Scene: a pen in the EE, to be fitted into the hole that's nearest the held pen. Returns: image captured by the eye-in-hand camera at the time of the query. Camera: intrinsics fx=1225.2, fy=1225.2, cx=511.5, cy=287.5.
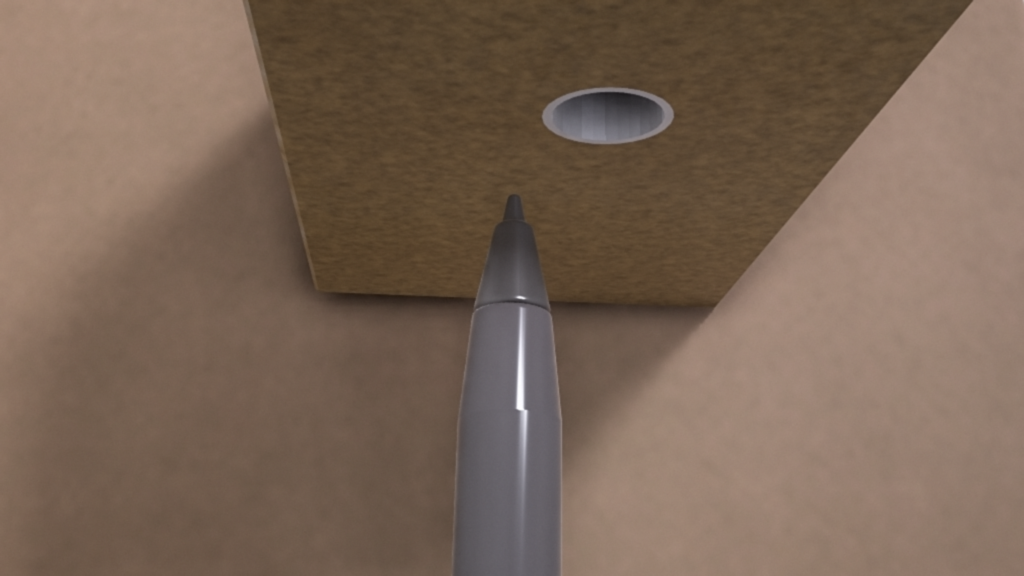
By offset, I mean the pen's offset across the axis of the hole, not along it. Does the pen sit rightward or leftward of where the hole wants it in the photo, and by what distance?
Leftward, 8.6 mm
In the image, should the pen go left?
No
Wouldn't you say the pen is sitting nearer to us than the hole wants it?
No
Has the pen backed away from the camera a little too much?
Yes
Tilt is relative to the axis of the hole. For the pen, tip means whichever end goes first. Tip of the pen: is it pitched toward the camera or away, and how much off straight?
Away, 3°
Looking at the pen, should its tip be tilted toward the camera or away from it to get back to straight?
toward
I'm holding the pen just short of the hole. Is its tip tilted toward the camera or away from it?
Away from the camera.
